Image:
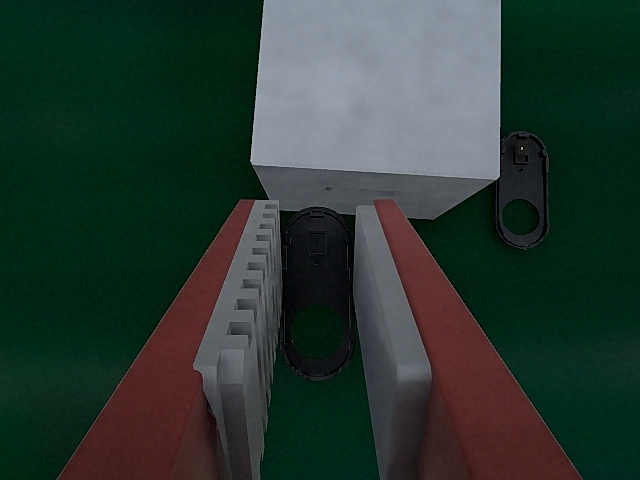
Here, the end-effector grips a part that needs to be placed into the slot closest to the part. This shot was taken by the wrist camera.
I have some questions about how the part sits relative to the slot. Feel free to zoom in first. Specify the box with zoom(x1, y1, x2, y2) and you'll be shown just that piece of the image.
zoom(110, 110, 480, 480)
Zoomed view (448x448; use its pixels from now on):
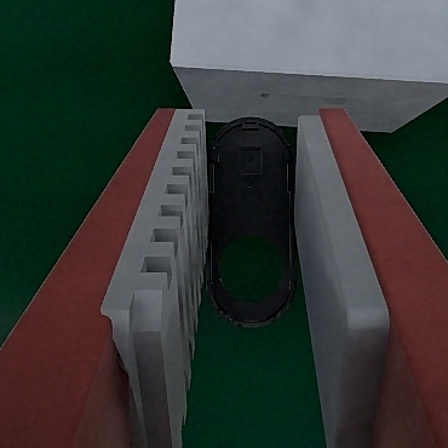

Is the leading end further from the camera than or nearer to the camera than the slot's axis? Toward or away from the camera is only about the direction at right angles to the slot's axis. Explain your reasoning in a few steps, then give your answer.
Leading end at (250, 116), slot at (302, 99)
Gap along the axis ≈ 5.2 mm
Pushed straight in, it lands at (252, 84)
Its miss has a component of 12.2 px nearer to the camera
Scale that way ≈ 1.53 px/mm
Offset = 12.2 / 1.53 = 8.0 mm
=> Nearer

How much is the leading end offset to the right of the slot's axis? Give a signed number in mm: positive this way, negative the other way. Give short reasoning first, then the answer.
Leading end at (250, 116), slot at (302, 99)
Gap along the axis ≈ 5.2 mm
Pushed straight in, it lands at (252, 84)
Its miss has a component of 50.8 px to the left
Scale that way ≈ 5.95 px/mm
Offset = 50.8 / 5.95 = 8.5 mm
=> -8.5
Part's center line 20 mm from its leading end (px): (250, 243)
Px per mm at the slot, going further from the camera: 1.4
